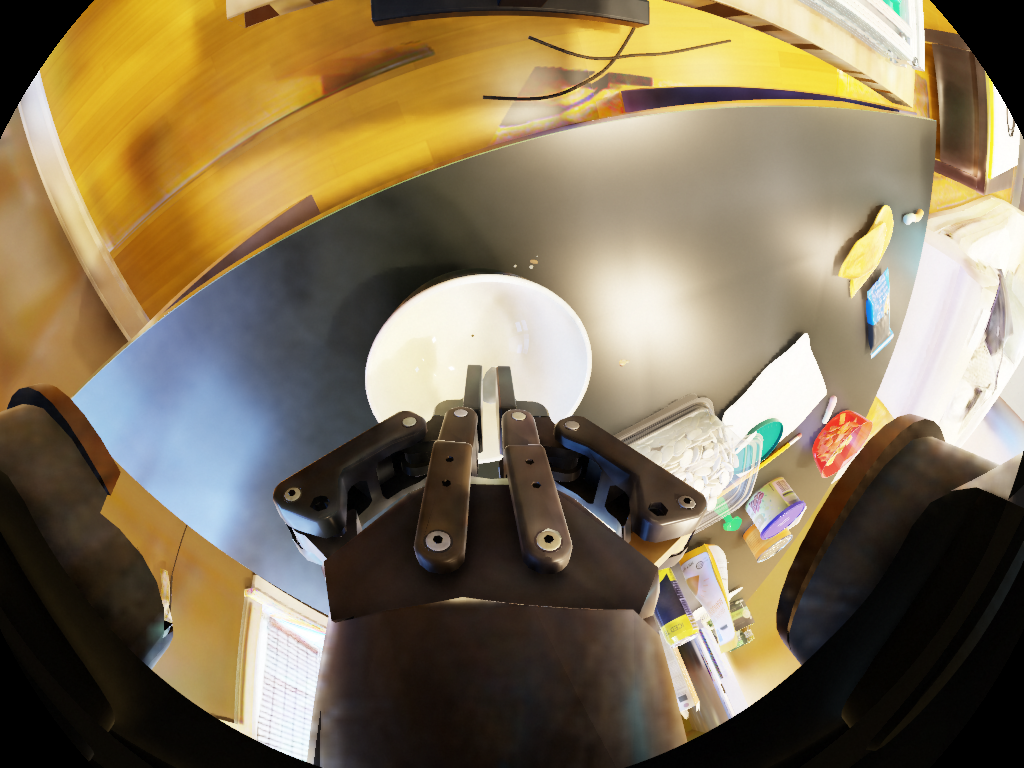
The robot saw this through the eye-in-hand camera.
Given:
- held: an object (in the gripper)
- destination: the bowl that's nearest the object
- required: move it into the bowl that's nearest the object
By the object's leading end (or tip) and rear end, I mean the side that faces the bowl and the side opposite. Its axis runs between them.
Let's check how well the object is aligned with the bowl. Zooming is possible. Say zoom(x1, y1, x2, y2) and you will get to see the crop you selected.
zoom(290, 150, 720, 580)
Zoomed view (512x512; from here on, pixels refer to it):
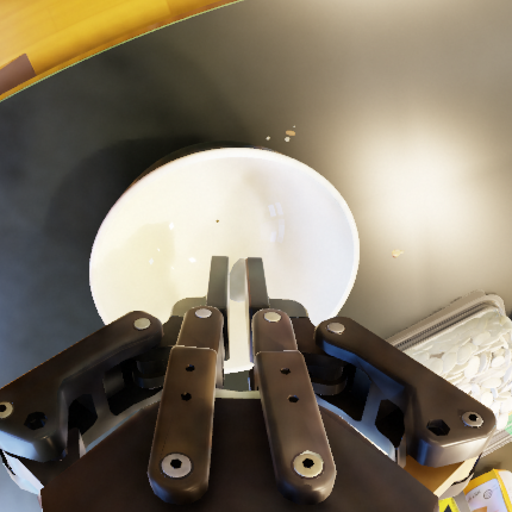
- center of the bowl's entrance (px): (229, 281)
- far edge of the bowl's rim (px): (253, 365)
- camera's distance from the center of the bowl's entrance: 19.2 cm
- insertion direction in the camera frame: [-0.21, -0.60, 0.77]
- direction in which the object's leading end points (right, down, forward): [-0.13, -0.54, 0.83]
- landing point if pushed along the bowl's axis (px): (237, 266)
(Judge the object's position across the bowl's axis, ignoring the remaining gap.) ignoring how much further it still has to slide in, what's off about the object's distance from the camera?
it's too close
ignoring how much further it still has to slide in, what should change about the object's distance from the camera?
make it farther
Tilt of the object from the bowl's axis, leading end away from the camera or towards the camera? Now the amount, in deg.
away, 5°
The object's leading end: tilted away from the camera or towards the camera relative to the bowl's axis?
away
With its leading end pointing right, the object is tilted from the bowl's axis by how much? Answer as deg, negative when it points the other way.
4
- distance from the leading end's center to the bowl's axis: 8.1 mm
